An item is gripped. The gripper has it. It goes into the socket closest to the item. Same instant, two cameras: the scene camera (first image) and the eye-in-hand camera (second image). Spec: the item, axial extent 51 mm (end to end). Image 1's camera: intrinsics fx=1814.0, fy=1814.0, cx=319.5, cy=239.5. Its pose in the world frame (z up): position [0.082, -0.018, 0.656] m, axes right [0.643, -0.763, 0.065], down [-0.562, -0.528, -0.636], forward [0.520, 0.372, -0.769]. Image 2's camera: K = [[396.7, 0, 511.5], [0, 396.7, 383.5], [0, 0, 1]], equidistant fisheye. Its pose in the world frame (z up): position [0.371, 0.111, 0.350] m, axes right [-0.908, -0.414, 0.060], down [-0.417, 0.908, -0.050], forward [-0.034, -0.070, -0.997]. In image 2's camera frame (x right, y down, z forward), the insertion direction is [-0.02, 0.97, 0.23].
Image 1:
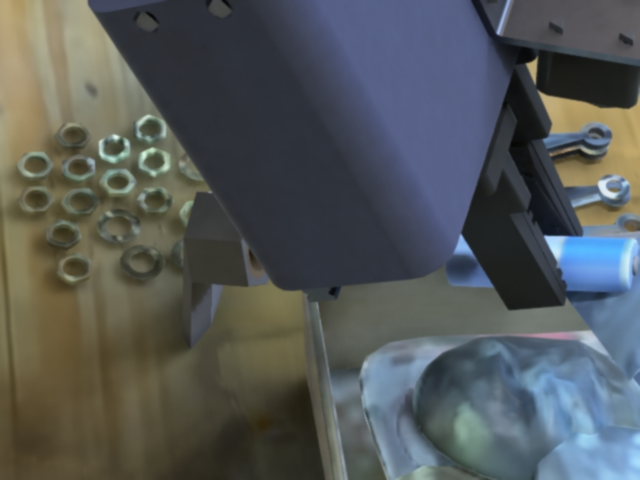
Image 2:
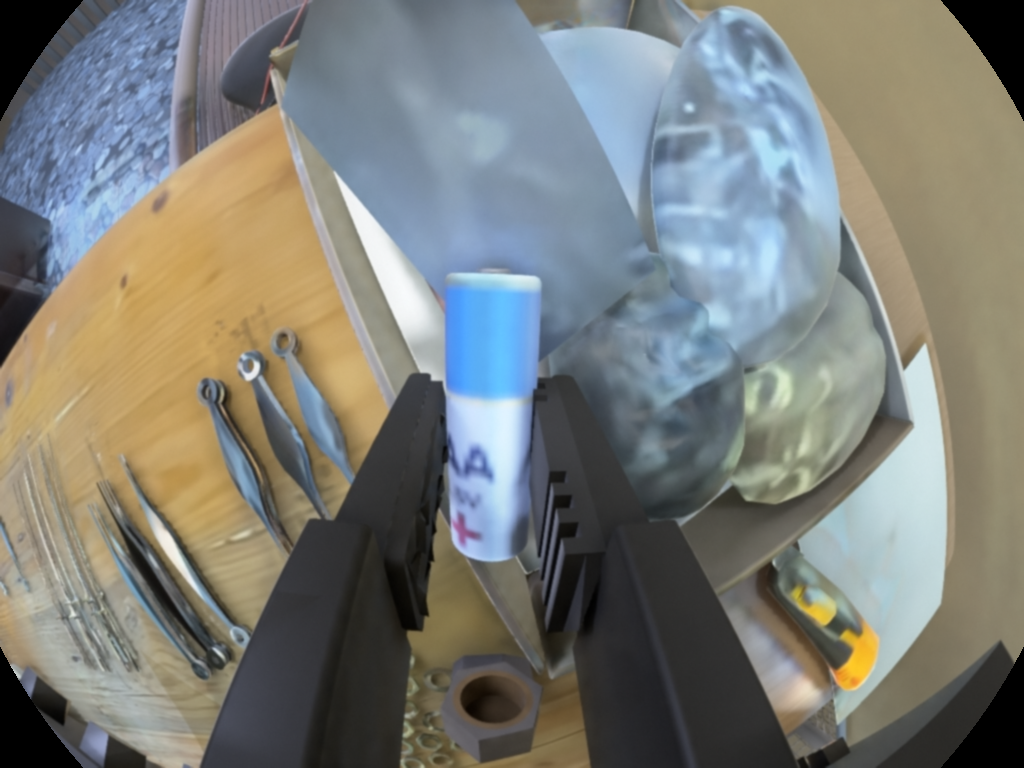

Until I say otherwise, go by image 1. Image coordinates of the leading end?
[452, 259]

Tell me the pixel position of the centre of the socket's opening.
[260, 240]

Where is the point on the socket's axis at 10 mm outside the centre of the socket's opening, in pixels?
[293, 243]

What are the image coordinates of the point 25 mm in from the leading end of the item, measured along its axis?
[541, 262]

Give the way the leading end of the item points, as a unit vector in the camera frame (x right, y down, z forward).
[-0.93, -0.03, 0.38]

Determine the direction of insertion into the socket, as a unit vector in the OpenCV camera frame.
[-0.94, -0.07, 0.33]

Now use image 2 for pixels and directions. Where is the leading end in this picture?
[489, 541]

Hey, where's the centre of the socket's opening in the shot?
[492, 698]

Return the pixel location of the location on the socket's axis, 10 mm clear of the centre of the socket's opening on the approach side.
[492, 679]

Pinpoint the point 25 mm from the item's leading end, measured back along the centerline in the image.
[491, 425]

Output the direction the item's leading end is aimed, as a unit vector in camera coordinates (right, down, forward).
[-0.03, 0.96, 0.28]

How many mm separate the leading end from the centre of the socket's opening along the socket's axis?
56 mm

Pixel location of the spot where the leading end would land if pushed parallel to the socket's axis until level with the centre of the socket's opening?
[491, 692]

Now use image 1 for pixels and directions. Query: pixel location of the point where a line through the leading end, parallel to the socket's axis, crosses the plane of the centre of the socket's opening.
[262, 245]

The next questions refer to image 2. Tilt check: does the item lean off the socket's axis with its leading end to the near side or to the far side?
far side

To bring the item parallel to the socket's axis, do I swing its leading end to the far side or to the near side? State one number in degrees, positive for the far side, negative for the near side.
-3

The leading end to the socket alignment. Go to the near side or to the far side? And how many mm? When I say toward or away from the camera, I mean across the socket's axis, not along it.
2 mm to the near side

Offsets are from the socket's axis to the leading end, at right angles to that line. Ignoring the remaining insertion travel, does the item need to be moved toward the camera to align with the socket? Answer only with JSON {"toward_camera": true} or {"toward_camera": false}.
{"toward_camera": true}

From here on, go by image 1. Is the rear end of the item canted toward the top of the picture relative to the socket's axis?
yes
